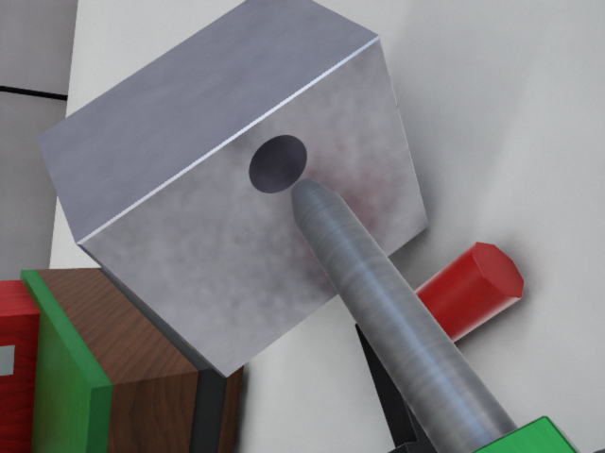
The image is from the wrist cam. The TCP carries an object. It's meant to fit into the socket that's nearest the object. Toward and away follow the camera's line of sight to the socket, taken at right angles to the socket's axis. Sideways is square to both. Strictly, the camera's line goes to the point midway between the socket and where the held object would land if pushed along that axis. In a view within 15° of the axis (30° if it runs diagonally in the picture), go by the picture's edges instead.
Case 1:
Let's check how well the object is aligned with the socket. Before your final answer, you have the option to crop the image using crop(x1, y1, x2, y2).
crop(180, 40, 480, 340)
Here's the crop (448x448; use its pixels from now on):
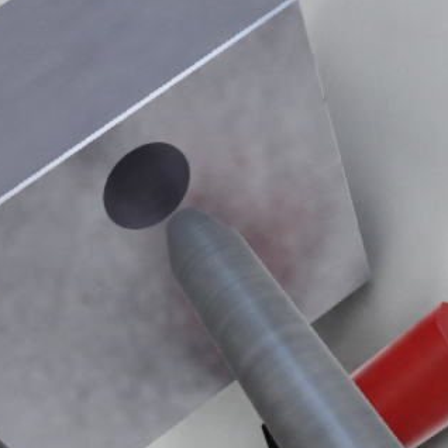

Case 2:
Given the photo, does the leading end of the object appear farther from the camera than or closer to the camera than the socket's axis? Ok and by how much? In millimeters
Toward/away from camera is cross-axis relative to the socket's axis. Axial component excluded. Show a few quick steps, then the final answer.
Leading end at [184, 224], socket at [147, 187]
Gap along the axis ≈ 8.1 mm
Pushed straight in, it lands at [148, 188]
Its miss has a component of 1.0 px farther from the camera
Scale that way ≈ 6.78 px/mm
Offset = 1.0 / 6.78 = 0.1 mm
Answer: farther, 0.1 mm

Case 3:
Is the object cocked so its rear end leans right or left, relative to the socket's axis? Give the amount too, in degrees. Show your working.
Leading end at [184, 224]
20 mm back along its center line: [273, 352]
If it were straight, that would be at [297, 337]
The difference has a component of 27.3 px left
At about 11.39 px/mm, that's 27.3 / 11.39 = 2.4 mm
Its rear end leans asin(2.4 / 20) = 7° that way, so its leading end points right
Answer: left, 7°
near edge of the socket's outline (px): [120, 159]
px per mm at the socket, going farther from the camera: 6.8
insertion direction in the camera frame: [-0.50, -0.55, 0.67]
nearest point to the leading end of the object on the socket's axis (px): [183, 223]
